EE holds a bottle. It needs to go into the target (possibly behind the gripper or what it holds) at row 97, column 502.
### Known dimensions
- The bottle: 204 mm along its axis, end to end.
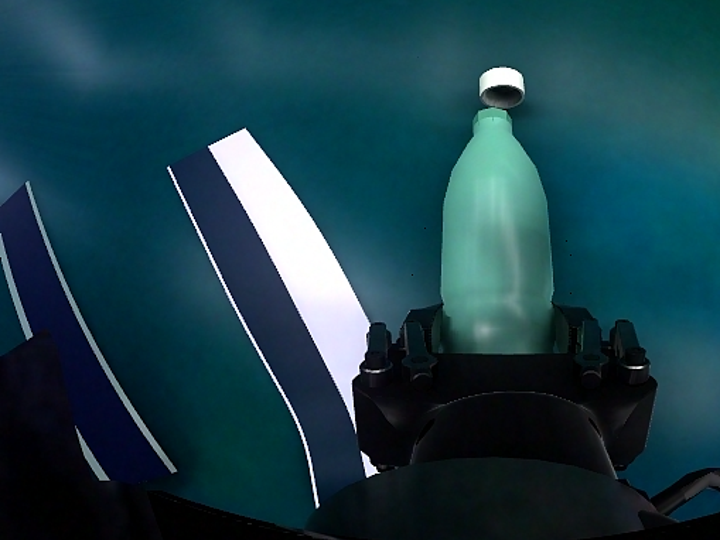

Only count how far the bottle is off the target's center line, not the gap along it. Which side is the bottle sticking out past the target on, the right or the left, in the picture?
left
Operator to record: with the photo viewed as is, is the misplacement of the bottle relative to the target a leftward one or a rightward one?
Leftward
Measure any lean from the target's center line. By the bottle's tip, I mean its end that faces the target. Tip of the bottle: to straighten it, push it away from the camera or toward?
Toward
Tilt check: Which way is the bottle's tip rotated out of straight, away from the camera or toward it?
The tip is rotated 9° away from the camera.
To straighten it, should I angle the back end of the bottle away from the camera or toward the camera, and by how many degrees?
Away from the camera, 9 degrees
